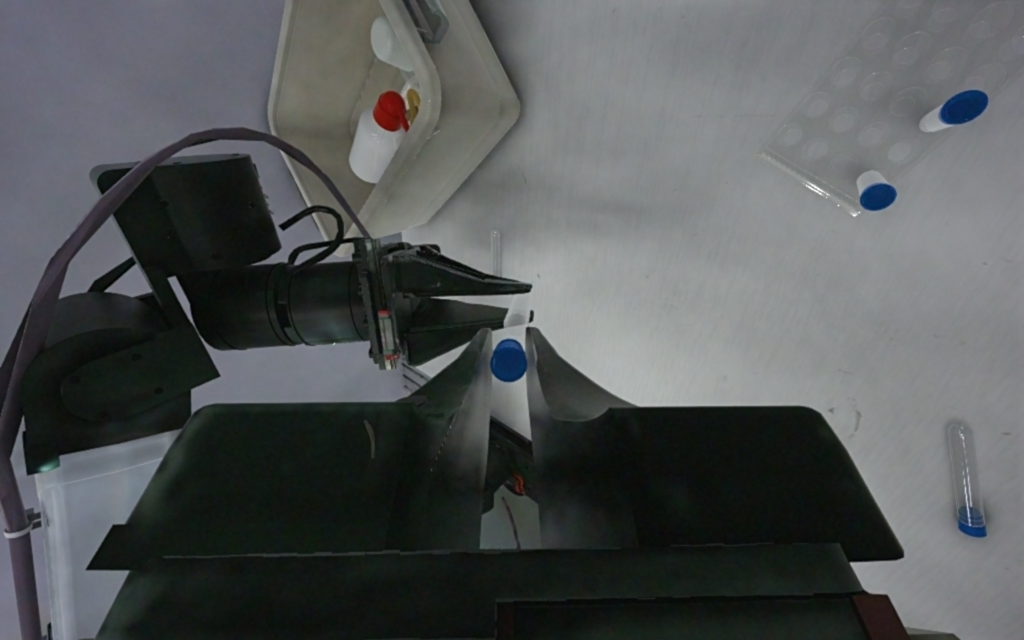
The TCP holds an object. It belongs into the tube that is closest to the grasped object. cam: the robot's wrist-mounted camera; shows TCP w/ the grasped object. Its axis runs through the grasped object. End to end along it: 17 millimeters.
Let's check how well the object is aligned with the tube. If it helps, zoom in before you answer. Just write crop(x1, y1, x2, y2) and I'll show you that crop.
crop(460, 270, 560, 370)
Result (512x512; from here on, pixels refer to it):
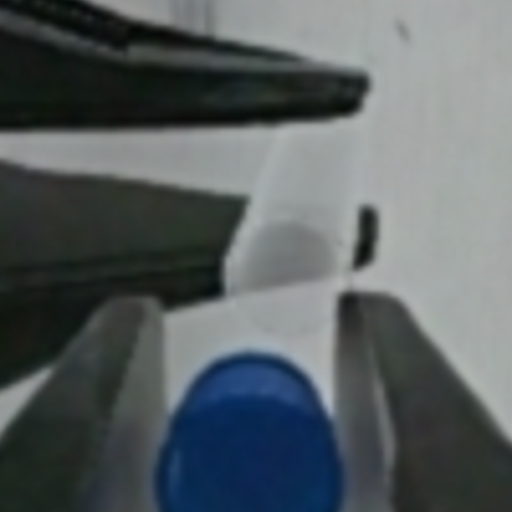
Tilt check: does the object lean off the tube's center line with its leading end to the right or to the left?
left
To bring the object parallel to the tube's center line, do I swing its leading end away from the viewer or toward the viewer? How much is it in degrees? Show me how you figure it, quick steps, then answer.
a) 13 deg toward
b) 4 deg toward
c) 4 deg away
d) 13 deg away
If it were straight, the object would be seen about 21° from end-on
It's seen about 17° from end-on
Its rear end leans 21 - 17 = 4° toward the viewer, so its leading end points away from the viewer
Answer: b
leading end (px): [252, 415]
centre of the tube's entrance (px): [287, 276]
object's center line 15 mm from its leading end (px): [249, 477]
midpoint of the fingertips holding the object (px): [253, 276]
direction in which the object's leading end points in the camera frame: [0.01, -0.20, 0.98]
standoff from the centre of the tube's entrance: 35.3 mm
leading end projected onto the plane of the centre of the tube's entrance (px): [286, 285]
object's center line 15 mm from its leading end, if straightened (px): [232, 491]
